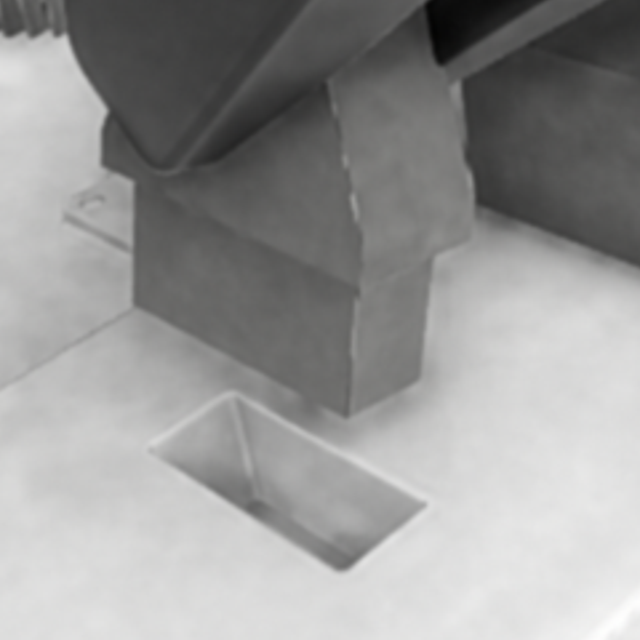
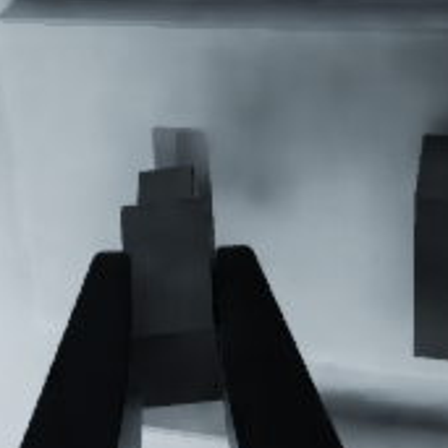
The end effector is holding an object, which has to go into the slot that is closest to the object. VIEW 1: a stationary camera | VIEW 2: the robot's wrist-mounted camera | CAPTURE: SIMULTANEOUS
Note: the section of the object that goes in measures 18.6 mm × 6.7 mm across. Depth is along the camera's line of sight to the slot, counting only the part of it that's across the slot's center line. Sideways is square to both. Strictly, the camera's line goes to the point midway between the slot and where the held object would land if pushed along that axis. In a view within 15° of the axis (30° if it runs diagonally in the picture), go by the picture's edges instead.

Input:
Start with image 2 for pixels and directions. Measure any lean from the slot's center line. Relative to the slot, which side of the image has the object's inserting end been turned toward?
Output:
Left
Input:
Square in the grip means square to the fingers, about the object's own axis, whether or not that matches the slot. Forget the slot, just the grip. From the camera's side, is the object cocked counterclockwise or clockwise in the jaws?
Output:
counterclockwise
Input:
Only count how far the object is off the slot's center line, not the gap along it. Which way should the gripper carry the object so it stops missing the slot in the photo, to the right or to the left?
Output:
It should carry it to the left.
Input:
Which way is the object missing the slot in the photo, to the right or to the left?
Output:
It's missing it to the right.
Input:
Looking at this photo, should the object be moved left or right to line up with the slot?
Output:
It should be moved left.
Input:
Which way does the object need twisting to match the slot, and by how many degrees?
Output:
Clockwise, 5°
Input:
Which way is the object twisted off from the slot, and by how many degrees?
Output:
Counterclockwise, 5°
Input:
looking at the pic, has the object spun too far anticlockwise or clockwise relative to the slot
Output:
anticlockwise
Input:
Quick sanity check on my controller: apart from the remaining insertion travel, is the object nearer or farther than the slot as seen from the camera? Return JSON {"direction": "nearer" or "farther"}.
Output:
{"direction": "nearer"}
